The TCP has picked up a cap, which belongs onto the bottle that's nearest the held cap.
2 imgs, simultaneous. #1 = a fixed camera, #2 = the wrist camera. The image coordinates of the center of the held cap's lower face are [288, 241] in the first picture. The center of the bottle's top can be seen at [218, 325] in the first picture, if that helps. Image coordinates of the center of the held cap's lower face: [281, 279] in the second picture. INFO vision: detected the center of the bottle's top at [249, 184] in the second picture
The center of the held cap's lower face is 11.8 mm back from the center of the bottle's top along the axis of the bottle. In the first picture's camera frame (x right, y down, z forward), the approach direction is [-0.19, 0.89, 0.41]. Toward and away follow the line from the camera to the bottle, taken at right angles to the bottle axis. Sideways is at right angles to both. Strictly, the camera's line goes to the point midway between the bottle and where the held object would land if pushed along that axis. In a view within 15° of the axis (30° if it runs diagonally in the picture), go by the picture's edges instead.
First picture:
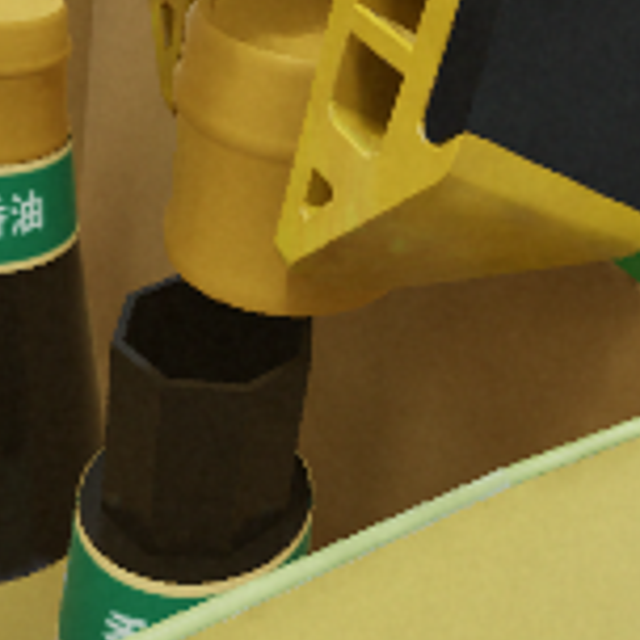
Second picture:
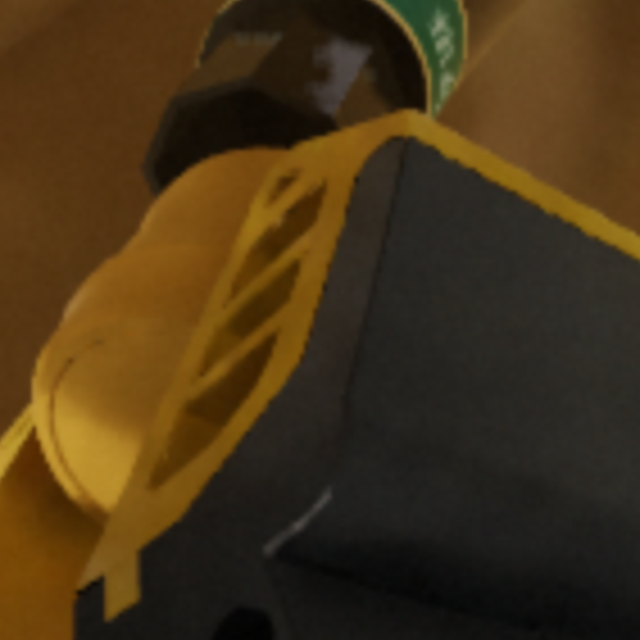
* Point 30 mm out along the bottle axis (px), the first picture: [237, 133]
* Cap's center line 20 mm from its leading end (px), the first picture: [306, 114]
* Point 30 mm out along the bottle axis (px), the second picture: [165, 304]
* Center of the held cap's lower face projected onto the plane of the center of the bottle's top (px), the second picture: [307, 234]
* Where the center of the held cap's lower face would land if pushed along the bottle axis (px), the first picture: [279, 310]
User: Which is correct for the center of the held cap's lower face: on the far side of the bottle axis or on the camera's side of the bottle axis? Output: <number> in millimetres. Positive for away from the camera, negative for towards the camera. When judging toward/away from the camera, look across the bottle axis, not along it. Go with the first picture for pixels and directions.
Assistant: +4.5
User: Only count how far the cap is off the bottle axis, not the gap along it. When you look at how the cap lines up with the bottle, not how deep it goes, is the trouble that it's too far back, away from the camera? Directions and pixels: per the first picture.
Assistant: Yes
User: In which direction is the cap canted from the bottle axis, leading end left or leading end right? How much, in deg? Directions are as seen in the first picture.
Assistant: 0 deg
